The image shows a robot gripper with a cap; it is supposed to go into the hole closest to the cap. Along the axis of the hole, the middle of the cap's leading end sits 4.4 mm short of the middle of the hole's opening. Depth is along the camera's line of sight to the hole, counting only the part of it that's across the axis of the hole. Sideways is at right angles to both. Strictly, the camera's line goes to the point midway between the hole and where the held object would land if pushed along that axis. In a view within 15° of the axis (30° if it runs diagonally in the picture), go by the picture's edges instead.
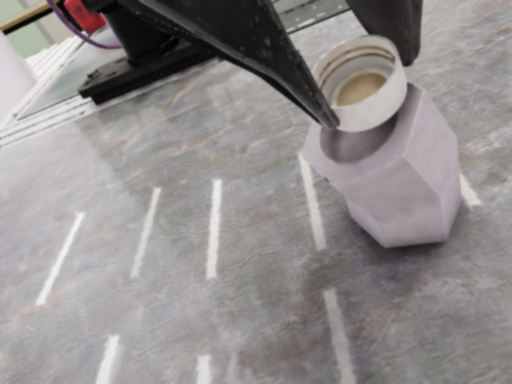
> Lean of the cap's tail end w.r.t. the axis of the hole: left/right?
right

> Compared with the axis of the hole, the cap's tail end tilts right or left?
right

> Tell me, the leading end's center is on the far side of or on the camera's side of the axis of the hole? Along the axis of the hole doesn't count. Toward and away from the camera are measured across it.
far side

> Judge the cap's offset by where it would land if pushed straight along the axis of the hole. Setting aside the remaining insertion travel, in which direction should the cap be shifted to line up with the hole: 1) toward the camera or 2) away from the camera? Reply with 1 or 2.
1

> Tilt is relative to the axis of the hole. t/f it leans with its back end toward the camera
true

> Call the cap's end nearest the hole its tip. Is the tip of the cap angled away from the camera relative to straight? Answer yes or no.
yes

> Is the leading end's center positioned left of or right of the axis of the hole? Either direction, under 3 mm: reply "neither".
right

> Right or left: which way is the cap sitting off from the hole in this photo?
right

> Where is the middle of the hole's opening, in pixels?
x=356, y=124

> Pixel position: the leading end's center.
x=363, y=97

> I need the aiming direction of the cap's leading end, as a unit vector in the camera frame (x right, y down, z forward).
[0.51, 0.43, 0.75]

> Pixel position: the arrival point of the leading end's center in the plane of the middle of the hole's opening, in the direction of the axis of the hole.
x=369, y=104

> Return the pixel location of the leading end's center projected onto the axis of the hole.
x=349, y=118

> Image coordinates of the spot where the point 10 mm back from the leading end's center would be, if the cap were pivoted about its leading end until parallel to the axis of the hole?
x=349, y=80
